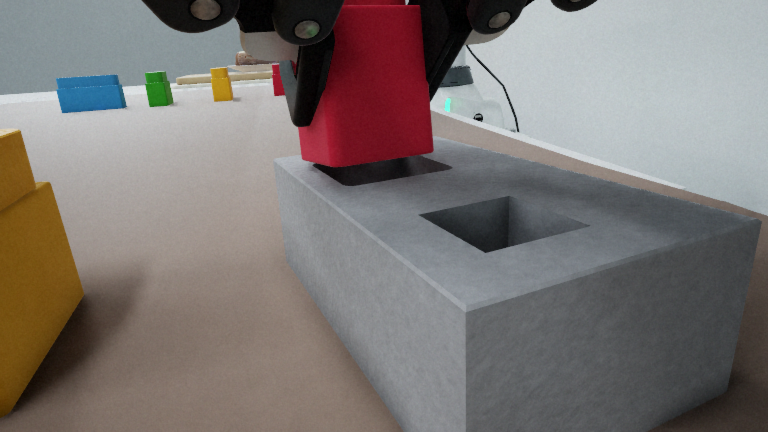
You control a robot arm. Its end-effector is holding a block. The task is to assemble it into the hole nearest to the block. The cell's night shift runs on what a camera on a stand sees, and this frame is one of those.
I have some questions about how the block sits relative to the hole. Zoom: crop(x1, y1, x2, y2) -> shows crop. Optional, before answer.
crop(220, 0, 490, 270)
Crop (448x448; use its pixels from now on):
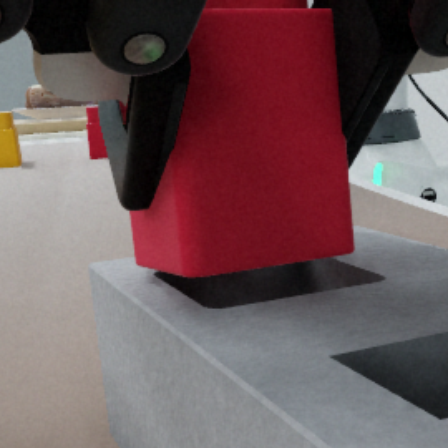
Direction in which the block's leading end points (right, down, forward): [0.09, 0.97, 0.23]
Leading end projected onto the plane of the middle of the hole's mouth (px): [242, 278]
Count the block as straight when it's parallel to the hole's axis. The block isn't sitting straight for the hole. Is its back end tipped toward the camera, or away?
Away
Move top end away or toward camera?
toward
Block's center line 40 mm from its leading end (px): [216, 16]
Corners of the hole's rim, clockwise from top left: [148, 272], [304, 248], [393, 279], [210, 310]
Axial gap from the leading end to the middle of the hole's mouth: 3 mm
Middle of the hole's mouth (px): [264, 275]
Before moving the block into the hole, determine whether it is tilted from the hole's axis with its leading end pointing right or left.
Right
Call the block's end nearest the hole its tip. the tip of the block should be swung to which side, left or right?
left
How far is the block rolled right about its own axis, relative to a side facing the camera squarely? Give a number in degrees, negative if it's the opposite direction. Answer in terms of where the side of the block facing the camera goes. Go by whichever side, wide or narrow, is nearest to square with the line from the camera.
23
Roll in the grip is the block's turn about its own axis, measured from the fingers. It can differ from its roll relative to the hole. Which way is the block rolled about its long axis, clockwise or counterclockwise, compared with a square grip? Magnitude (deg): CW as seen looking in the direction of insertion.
Counterclockwise, 6 degrees
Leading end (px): [241, 259]
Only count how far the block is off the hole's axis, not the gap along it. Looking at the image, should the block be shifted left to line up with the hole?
No
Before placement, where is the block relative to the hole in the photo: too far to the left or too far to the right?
It's too far to the left.
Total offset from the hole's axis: 4 mm
